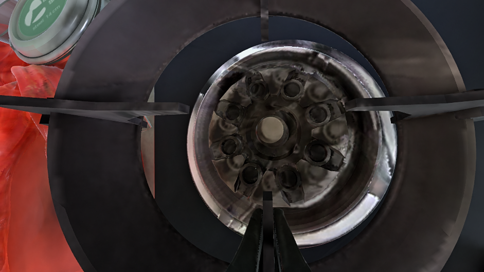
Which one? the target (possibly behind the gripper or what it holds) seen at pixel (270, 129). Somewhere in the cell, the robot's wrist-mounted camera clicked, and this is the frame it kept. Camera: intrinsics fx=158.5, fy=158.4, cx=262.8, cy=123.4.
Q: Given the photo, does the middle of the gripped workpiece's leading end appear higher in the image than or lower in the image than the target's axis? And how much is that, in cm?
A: Higher, 0.21 cm
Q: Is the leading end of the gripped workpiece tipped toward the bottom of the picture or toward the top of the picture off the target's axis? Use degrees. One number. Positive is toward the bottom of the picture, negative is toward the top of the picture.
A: 1
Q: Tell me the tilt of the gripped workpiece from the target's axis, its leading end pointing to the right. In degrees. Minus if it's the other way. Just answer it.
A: -10
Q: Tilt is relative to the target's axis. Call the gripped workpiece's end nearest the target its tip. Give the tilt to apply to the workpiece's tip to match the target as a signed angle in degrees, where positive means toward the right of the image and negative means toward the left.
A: +10°
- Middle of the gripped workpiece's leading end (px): (266, 123)
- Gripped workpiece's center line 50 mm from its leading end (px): (265, 103)
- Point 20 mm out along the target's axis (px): (266, 126)
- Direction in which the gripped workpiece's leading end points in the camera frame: [0.03, 0.21, 0.98]
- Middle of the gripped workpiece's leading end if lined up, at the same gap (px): (265, 125)
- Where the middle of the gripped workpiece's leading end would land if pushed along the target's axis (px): (270, 127)
